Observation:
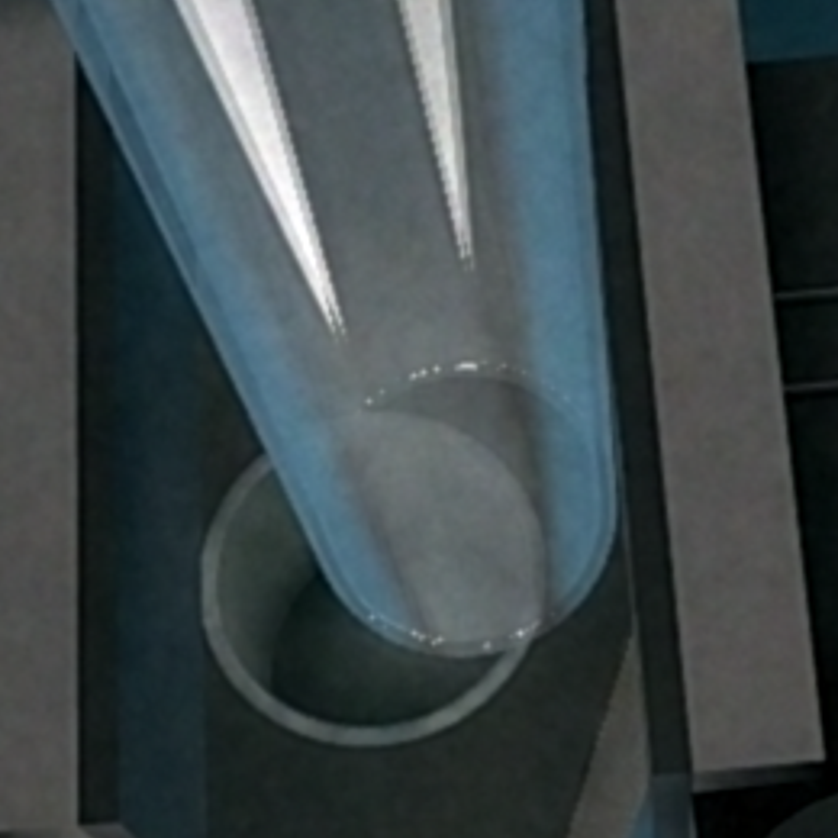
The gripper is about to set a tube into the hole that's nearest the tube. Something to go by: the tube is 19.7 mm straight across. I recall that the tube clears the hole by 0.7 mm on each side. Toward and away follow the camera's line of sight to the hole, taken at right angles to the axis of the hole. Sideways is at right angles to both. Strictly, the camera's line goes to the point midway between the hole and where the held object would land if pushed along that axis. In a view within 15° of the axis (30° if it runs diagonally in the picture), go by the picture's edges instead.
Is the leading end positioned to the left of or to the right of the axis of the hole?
Right

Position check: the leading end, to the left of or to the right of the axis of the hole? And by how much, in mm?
Right, 7.2 mm

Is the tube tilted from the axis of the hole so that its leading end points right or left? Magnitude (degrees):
Left, 0.3°

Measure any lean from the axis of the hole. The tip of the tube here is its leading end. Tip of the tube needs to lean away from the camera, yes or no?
No

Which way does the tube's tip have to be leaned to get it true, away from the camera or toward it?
Toward
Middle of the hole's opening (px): (372, 575)
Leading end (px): (464, 508)
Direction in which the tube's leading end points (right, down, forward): [0.01, 0.30, 0.95]
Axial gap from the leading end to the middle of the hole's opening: 8.8 mm
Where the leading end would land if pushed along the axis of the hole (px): (476, 549)
